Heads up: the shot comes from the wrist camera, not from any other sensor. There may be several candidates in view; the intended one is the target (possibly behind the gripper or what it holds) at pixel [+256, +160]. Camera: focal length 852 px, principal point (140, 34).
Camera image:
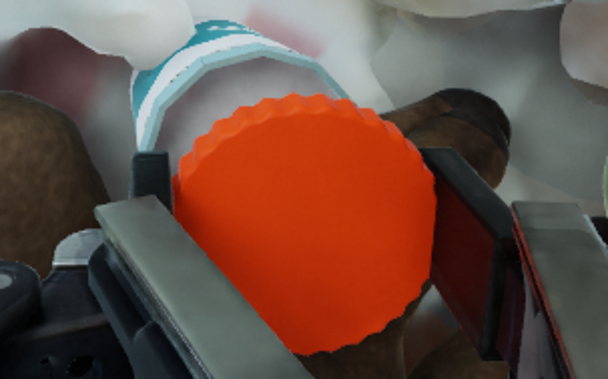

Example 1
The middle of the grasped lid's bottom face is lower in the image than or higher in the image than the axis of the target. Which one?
lower
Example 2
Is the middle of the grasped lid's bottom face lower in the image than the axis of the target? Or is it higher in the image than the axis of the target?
lower
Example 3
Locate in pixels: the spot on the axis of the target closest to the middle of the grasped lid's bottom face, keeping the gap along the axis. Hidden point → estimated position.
(268, 178)
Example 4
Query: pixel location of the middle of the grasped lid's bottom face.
(296, 217)
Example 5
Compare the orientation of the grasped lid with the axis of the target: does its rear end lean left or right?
left
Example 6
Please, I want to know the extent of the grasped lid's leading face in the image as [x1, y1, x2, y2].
[161, 91, 430, 333]
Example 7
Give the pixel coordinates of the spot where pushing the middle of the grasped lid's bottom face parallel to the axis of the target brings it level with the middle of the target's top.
(282, 198)
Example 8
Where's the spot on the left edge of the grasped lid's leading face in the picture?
(161, 217)
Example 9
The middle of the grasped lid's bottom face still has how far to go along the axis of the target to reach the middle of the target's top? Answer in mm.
9 mm
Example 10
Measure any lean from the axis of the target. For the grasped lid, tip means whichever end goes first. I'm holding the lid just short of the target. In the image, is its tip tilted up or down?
Up
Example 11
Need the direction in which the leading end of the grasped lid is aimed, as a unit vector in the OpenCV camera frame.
[-0.01, -0.28, 0.96]
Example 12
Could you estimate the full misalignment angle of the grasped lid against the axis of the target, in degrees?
8°
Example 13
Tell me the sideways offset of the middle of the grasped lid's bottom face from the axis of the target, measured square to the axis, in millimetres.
10 mm
